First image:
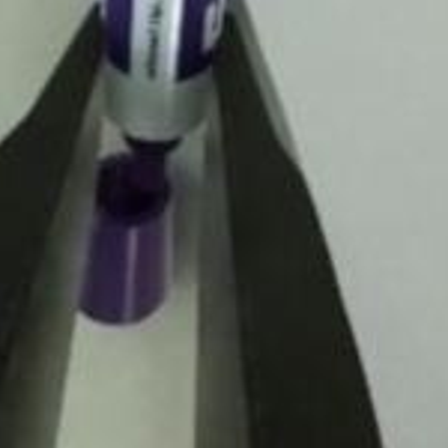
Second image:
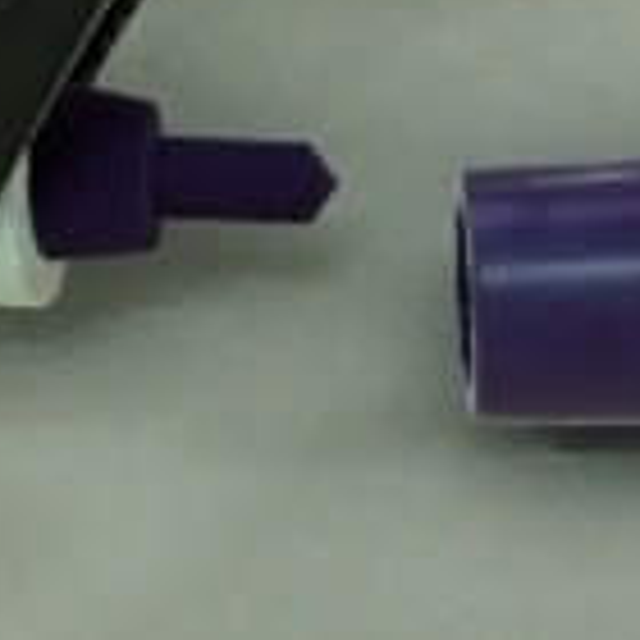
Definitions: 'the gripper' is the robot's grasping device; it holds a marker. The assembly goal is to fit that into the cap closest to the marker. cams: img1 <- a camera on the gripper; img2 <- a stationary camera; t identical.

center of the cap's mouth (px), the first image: [125, 187]
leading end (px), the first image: [148, 188]
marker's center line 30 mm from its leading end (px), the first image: [159, 42]
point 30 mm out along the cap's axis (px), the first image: [136, 50]
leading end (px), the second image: [341, 183]
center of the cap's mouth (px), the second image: [463, 295]
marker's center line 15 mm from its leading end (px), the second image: [107, 173]
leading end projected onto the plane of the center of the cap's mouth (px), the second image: [457, 186]
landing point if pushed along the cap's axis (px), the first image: [144, 219]
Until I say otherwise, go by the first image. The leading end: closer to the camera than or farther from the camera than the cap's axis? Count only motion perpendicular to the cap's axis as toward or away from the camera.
closer
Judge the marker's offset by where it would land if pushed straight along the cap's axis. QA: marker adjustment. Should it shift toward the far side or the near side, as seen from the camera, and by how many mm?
Far side, 5.9 mm
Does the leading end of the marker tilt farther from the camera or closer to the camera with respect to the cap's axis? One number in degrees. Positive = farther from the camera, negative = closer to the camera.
0
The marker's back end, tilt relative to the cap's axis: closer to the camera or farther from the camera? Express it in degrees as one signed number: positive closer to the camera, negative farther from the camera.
0
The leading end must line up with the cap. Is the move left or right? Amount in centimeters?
left, 0.37 cm
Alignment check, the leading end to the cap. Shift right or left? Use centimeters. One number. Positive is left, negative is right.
0.37
